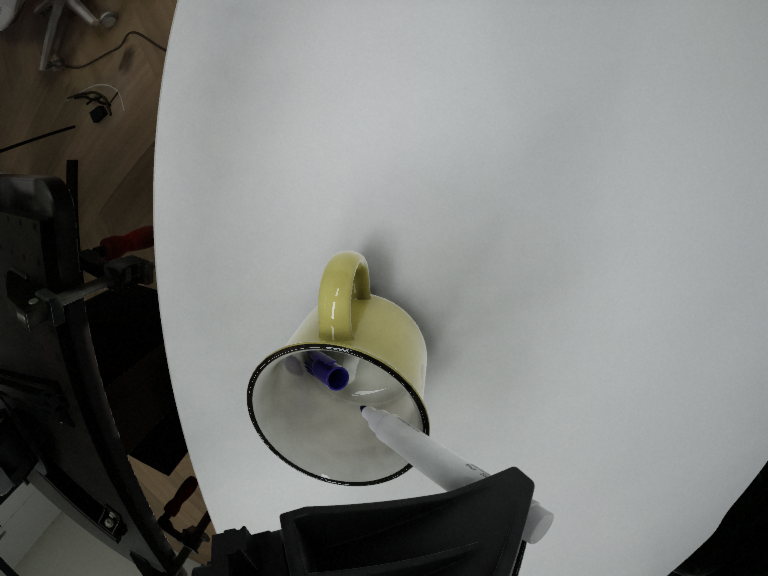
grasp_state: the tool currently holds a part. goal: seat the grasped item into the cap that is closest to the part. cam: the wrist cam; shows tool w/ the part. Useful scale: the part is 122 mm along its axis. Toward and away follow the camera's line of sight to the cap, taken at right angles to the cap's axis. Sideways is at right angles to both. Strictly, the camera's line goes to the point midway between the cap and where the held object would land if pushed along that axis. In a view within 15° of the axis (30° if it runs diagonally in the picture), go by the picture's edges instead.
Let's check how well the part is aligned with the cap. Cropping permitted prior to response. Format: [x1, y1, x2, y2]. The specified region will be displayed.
[310, 350, 410, 450]
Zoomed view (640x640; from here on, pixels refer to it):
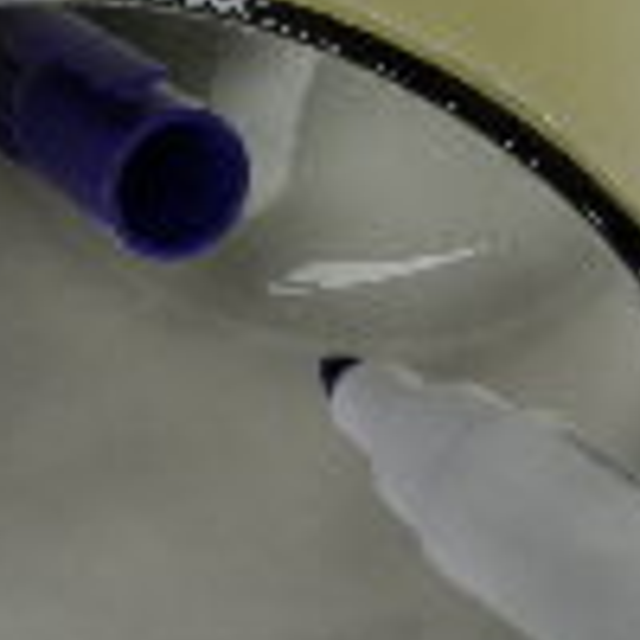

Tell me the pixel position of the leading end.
(326, 363)

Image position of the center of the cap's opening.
(179, 185)

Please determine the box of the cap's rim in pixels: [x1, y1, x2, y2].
[117, 121, 239, 249]

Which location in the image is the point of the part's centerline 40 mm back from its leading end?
(584, 557)

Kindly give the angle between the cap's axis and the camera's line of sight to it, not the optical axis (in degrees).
33°

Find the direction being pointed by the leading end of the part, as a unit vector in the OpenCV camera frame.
[-0.53, -0.09, 0.85]

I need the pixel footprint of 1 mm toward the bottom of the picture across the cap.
10.3

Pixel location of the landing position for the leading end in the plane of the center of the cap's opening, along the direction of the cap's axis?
(189, 264)

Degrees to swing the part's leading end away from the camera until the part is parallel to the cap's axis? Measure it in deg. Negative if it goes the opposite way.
-1

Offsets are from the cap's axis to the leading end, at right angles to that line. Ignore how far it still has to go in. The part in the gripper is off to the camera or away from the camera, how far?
Away from the camera, 6.3 mm.

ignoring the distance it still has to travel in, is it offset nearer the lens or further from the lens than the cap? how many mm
further from the lens, 6.3 mm

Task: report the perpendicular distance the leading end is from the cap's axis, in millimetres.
8.5 mm
